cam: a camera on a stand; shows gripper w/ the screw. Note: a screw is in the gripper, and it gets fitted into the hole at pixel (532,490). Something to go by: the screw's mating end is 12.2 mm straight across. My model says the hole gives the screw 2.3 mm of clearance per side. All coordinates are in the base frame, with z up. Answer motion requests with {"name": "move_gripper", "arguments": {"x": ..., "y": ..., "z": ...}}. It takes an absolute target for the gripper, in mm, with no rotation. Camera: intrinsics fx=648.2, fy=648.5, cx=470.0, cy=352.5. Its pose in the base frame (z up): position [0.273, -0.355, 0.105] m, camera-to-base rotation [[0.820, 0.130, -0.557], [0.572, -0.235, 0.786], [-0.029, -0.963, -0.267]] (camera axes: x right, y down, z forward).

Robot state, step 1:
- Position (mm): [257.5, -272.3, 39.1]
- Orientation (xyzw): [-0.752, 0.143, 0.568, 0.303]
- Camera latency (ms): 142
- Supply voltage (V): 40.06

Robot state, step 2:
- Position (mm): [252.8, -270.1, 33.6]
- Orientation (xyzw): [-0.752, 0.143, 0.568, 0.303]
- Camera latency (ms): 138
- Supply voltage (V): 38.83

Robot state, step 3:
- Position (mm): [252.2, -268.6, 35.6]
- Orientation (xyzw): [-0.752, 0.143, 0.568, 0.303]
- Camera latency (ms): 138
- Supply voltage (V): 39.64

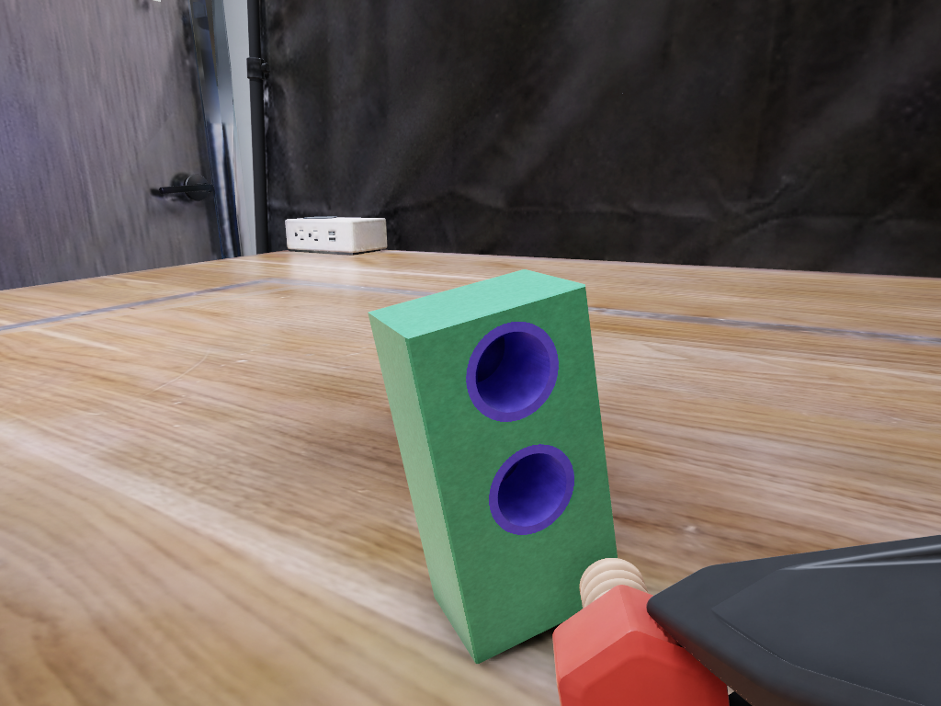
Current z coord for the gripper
35.6 mm
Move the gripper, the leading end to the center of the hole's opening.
{"name": "move_gripper", "arguments": {"x": 230.9, "y": -261.1, "z": 46.3}}
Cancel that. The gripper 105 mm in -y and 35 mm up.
{"name": "move_gripper", "arguments": {"x": 252.2, "y": -373.6, "z": 70.6}}
